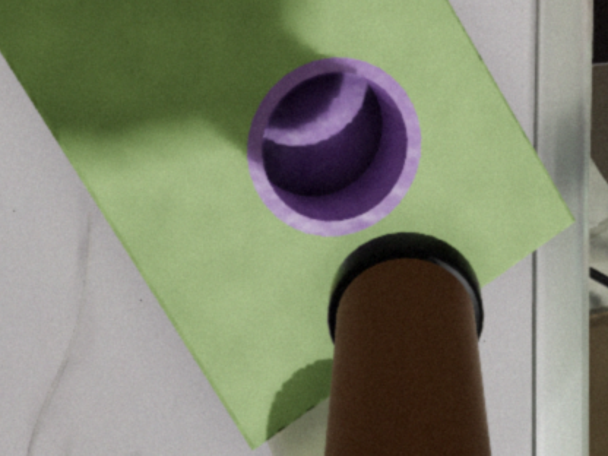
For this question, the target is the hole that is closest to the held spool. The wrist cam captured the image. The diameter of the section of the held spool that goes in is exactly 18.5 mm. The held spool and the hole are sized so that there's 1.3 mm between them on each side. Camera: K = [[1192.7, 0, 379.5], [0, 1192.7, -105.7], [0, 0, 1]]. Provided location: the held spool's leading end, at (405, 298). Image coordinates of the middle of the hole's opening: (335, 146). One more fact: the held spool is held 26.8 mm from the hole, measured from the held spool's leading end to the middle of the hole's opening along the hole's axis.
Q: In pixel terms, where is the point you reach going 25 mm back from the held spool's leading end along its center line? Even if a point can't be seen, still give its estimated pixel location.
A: (410, 436)

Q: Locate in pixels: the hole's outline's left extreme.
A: (261, 150)

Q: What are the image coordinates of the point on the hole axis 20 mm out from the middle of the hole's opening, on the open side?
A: (367, 177)

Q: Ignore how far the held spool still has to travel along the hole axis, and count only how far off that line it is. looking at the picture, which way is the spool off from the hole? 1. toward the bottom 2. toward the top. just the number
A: 1

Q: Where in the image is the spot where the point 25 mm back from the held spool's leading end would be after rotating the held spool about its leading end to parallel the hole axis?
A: (469, 377)

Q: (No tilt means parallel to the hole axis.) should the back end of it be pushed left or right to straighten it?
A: right

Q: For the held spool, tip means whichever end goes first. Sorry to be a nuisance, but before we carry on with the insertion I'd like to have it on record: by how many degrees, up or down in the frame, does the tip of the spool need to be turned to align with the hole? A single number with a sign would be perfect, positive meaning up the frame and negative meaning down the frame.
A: -14°

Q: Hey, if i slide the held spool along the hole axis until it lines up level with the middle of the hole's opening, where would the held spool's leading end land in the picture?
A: (356, 239)

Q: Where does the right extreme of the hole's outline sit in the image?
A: (407, 143)

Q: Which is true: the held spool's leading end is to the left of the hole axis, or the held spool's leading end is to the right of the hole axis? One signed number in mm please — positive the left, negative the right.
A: -3.0
